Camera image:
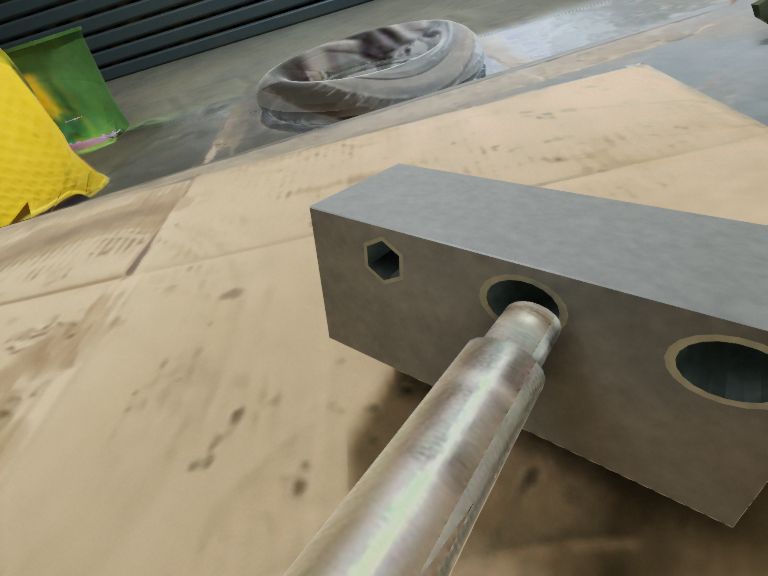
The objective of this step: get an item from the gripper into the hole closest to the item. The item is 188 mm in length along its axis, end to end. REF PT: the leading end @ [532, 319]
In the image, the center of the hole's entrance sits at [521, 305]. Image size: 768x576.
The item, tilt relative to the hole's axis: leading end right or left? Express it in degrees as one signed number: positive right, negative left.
-1
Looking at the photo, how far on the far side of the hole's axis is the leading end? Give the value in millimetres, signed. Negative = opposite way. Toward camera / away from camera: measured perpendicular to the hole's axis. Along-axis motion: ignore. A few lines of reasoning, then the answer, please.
Leading end at [532, 319], hole at [521, 305]
Gap along the axis ≈ 5.0 mm
Pushed straight in, it lands at [540, 308]
Its miss has a component of 8.4 px to the near side
Scale that way ≈ 3.53 px/mm
Offset = 8.4 / 3.53 = 2.4 mm
Answer: -2.4
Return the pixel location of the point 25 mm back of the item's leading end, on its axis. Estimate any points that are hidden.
[484, 393]
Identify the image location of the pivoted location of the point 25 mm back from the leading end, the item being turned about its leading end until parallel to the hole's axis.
[482, 391]
